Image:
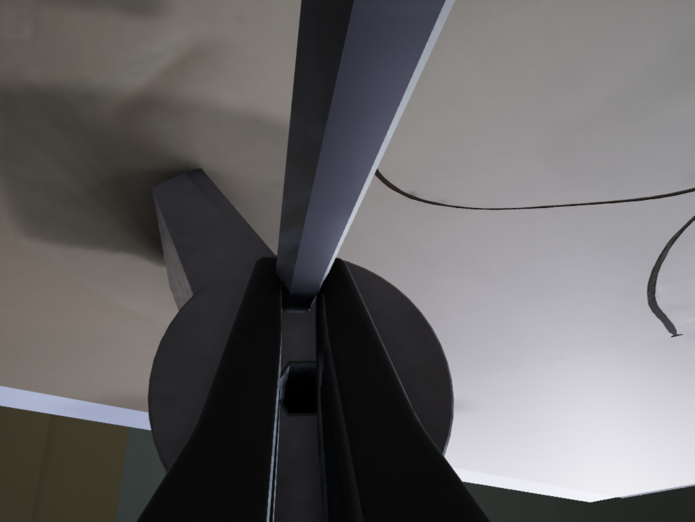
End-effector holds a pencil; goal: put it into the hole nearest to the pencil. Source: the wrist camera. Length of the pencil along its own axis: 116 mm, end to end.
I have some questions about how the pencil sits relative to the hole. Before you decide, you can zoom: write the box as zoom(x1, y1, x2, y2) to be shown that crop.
zoom(40, 100, 400, 460)
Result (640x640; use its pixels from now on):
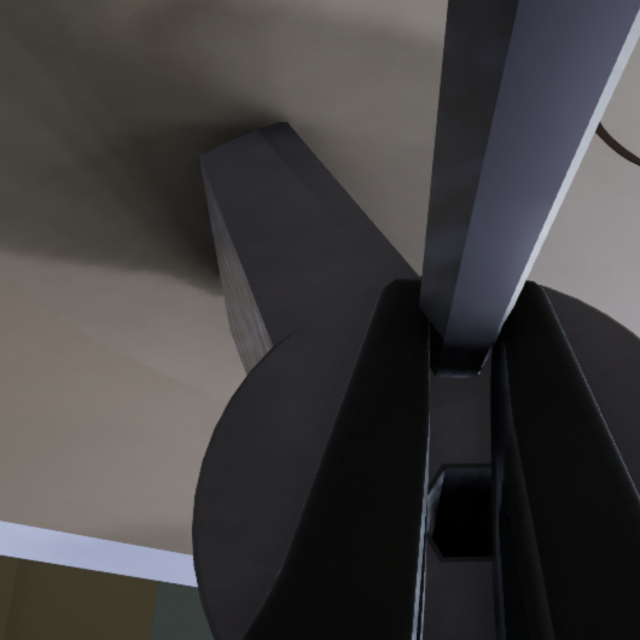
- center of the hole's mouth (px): (471, 511)
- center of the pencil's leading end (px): (456, 343)
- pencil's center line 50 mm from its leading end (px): (499, 188)
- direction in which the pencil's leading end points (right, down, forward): [-0.11, 0.20, 0.97]
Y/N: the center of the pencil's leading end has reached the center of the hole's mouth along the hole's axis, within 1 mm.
no
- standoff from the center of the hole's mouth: 27.8 mm
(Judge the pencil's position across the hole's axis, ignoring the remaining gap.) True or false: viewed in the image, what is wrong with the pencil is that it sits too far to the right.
False
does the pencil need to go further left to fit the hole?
no
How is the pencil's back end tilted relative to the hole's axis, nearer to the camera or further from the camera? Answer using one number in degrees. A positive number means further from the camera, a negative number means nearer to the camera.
-16
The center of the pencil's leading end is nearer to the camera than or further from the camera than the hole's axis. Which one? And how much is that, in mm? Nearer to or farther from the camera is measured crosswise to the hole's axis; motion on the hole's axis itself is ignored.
further, 5.3 mm
